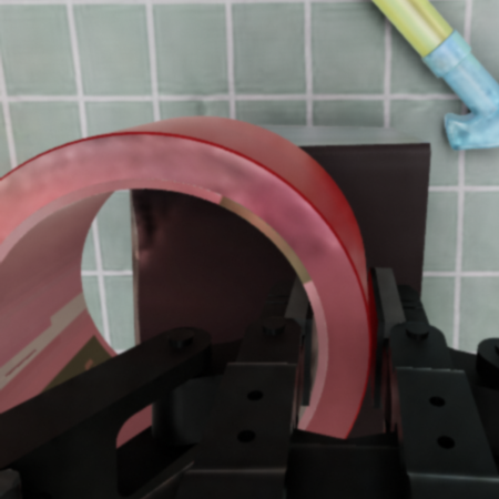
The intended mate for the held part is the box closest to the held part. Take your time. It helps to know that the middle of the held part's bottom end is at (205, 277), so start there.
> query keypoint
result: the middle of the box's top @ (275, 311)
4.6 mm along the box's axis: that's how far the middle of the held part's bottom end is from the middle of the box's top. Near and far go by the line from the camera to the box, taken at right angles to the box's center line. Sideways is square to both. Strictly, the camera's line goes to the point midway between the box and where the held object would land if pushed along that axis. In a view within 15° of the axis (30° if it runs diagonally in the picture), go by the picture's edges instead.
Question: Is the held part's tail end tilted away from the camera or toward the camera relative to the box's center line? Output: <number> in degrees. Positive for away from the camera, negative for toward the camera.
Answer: -2.9

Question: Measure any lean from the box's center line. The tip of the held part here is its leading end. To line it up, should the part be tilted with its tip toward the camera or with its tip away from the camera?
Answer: Tilt it 2.9° with its tip toward the camera.

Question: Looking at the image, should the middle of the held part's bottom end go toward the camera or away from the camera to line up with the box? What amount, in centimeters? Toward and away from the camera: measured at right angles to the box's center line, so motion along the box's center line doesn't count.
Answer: away, 0.3 cm

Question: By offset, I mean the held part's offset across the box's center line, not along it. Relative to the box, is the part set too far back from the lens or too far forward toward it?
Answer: Too far forward toward the lens, 3 mm.

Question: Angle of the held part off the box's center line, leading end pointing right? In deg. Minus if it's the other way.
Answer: -1.3

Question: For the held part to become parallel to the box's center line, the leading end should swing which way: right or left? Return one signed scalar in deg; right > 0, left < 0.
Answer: 1.3
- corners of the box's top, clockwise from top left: (122, 138), (432, 151), (410, 463), (138, 450)
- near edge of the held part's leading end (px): (274, 132)
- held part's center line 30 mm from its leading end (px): (175, 323)
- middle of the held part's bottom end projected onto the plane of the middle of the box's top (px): (209, 271)
